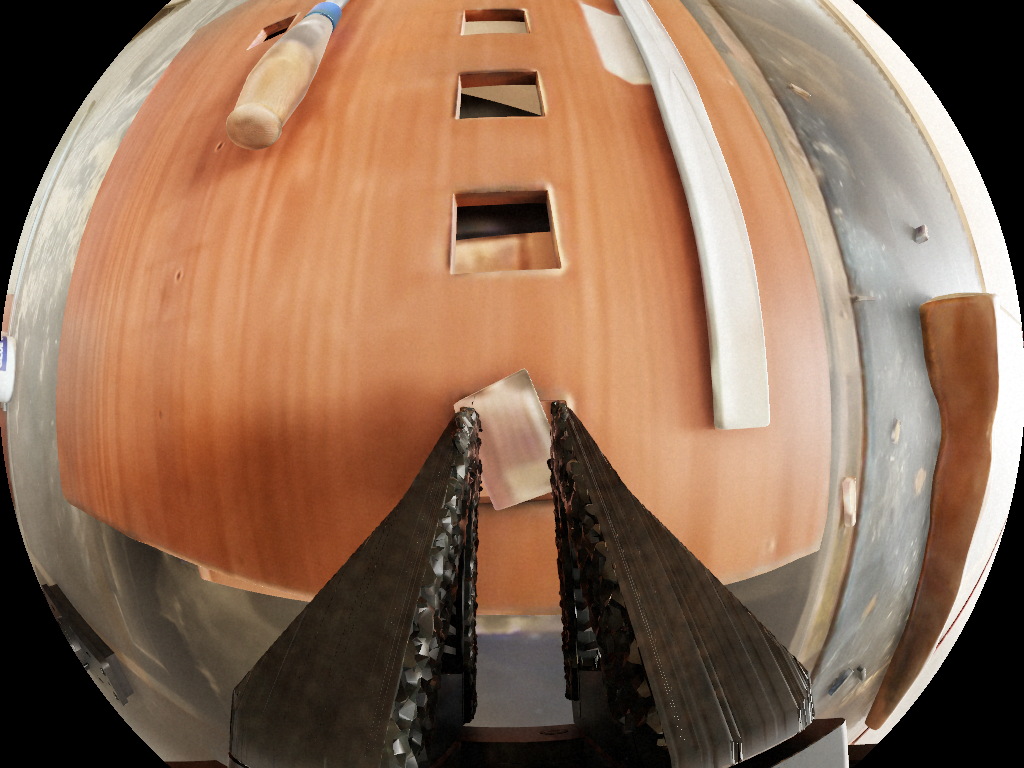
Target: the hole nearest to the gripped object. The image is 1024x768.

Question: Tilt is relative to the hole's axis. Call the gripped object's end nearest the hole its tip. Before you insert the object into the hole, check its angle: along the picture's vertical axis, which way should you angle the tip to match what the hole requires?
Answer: Down
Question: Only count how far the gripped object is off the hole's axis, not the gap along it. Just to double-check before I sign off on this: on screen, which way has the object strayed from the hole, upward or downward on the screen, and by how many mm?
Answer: Upward, 4 mm
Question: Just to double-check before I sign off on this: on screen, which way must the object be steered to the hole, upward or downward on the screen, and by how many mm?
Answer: Downward, 4 mm
